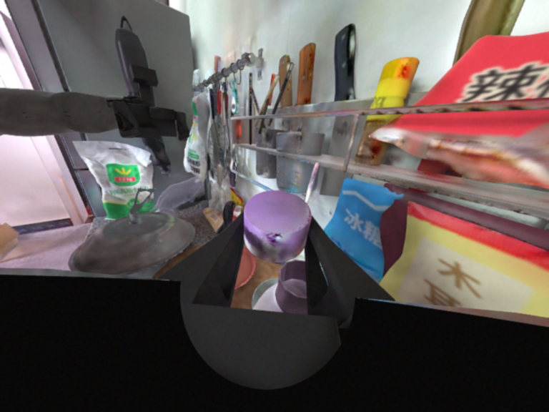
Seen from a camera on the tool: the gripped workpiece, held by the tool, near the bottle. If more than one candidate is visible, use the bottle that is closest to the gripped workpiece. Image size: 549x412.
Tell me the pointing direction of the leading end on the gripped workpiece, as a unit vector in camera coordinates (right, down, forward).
[-0.07, 0.77, 0.63]

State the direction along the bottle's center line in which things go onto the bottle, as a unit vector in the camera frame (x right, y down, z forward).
[-0.08, 0.91, 0.41]

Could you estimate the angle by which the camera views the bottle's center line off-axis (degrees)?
44°

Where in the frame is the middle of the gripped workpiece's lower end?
(275, 234)

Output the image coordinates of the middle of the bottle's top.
(302, 276)

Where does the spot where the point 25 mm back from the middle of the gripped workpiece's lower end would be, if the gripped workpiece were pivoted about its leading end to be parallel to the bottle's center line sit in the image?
(278, 206)

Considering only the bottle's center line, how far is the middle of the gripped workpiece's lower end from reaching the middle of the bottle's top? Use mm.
40.6 mm

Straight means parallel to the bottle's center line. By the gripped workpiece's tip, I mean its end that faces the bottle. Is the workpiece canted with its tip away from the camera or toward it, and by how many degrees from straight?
Tip away from the camera, 15°

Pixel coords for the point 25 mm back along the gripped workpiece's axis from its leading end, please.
(277, 211)

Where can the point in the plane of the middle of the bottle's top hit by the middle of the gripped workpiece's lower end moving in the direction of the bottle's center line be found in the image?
(271, 272)
